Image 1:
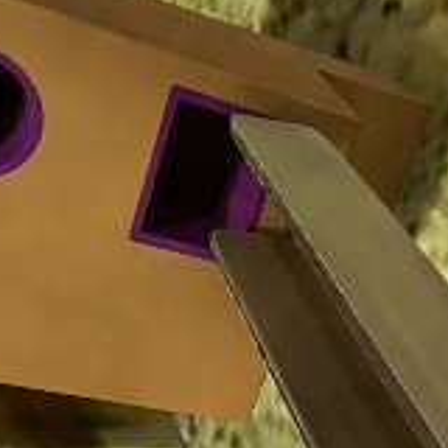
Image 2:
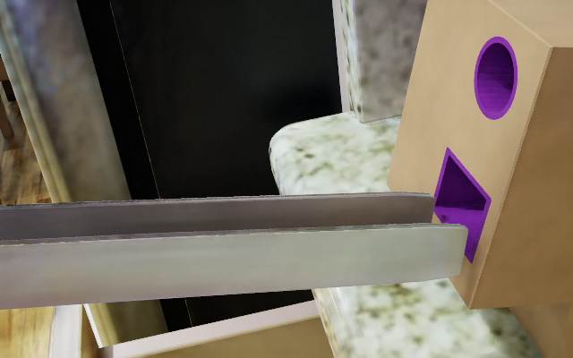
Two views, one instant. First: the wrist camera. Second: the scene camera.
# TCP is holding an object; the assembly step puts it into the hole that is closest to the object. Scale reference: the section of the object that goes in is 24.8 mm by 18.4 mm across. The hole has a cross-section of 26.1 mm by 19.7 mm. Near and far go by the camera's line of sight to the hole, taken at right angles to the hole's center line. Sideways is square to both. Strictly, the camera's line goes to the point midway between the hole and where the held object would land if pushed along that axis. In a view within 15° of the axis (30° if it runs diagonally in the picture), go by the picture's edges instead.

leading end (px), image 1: [261, 184]
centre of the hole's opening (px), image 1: [209, 182]
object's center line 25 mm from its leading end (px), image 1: [295, 237]
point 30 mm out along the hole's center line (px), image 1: [244, 247]
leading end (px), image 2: [445, 233]
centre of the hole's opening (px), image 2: [459, 203]
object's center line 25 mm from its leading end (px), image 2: [369, 237]
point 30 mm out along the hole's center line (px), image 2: [367, 206]
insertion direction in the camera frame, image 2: [0.96, -0.02, 0.28]
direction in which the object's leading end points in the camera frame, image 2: [0.96, -0.03, 0.28]
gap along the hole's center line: 4.1 mm
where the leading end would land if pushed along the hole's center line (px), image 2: [457, 232]
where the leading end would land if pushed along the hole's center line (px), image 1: [256, 176]
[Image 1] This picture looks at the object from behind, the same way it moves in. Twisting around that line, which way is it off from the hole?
Counterclockwise.
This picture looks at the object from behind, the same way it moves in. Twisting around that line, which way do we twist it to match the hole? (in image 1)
Clockwise.
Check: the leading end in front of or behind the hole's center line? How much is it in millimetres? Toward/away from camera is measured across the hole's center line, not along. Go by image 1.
behind, 3.5 mm
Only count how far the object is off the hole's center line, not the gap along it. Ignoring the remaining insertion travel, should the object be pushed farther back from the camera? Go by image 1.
No.
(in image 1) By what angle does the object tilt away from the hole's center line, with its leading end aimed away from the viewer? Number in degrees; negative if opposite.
0
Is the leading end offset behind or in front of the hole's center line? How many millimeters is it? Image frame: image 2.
behind, 1.7 mm
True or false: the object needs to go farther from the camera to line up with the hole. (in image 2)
False
